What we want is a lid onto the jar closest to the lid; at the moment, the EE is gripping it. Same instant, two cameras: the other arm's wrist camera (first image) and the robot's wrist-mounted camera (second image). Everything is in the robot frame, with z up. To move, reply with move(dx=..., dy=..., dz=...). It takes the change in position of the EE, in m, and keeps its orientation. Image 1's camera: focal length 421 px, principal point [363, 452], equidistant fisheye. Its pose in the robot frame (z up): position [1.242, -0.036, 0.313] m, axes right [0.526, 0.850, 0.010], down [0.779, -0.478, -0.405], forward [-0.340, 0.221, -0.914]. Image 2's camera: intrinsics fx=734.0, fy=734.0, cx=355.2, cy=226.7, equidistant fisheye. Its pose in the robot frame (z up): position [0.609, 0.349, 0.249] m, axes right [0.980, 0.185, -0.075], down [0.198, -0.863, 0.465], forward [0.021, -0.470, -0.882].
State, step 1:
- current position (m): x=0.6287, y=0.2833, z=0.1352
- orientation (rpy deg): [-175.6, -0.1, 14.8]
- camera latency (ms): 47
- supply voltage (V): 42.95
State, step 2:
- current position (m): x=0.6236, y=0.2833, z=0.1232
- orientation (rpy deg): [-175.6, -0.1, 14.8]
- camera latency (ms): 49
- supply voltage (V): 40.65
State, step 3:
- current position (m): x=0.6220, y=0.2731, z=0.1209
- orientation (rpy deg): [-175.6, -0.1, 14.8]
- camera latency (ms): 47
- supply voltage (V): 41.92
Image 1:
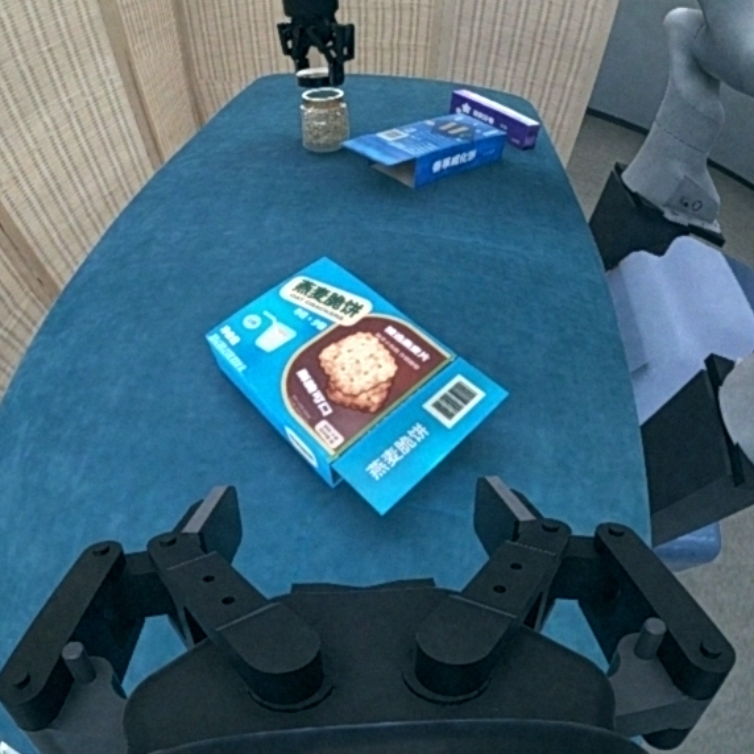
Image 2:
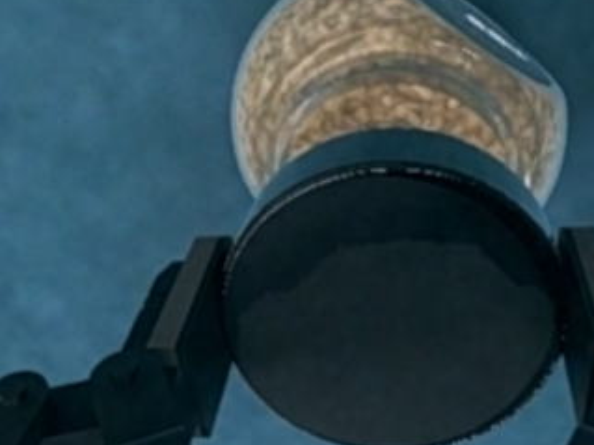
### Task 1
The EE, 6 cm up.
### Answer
move(dx=0.0000, dy=0.0000, dz=0.0600)
